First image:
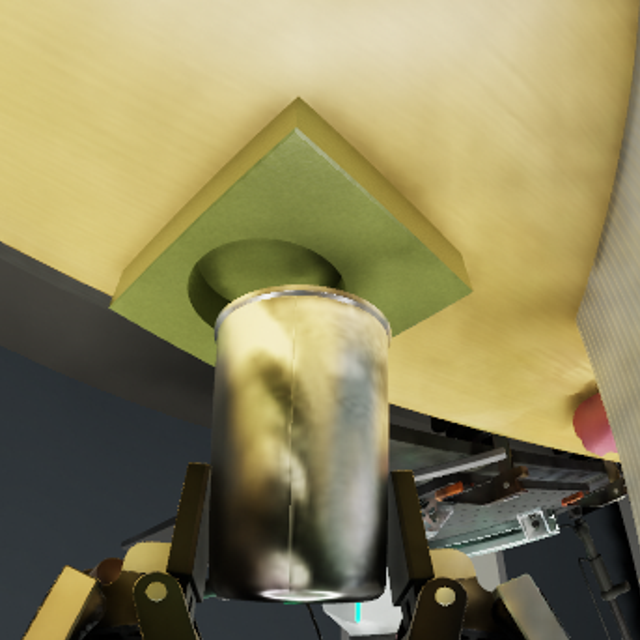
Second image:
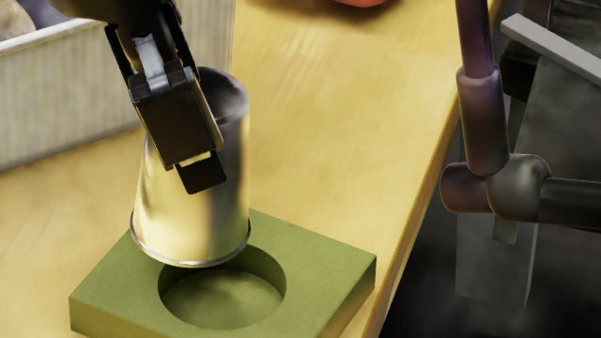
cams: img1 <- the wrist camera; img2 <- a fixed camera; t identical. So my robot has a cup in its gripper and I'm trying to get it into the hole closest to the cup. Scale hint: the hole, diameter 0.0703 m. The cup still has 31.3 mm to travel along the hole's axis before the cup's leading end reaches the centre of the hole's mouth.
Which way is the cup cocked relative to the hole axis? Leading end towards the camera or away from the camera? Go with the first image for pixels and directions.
Towards

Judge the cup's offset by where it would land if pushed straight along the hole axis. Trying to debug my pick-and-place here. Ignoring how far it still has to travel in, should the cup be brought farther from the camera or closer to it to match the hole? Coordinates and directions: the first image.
Farther

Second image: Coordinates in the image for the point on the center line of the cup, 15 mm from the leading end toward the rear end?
(192, 205)

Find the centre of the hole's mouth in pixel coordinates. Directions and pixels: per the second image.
(222, 284)

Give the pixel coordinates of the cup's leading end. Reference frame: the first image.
(302, 339)

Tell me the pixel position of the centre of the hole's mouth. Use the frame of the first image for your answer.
(266, 299)

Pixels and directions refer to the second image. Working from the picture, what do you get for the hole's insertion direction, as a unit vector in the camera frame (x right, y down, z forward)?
[-0.02, 0.76, 0.65]

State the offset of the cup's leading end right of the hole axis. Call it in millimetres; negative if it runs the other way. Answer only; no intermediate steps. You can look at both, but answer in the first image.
15.3

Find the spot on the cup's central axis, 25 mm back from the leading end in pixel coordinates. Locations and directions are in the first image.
(301, 401)

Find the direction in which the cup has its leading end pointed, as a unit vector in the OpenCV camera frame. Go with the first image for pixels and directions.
[-0.01, -0.72, 0.70]

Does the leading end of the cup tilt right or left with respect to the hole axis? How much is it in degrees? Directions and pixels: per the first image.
0.1° right

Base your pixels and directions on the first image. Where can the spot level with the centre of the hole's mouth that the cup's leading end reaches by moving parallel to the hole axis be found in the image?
(303, 278)

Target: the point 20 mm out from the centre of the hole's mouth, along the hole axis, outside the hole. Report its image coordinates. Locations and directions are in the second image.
(222, 257)

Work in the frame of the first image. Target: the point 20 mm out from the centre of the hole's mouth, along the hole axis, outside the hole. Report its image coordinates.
(263, 336)

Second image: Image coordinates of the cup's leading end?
(190, 226)

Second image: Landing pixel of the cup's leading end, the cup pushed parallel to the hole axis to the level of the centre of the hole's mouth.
(190, 268)

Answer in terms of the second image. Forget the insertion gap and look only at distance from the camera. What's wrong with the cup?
Too far from the camera.

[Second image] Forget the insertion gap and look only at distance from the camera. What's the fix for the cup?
Move it toward the camera.

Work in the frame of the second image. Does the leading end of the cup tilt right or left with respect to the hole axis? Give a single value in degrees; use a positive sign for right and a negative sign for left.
-4.3

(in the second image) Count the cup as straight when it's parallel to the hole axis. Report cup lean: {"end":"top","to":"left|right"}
{"end":"top","to":"right"}
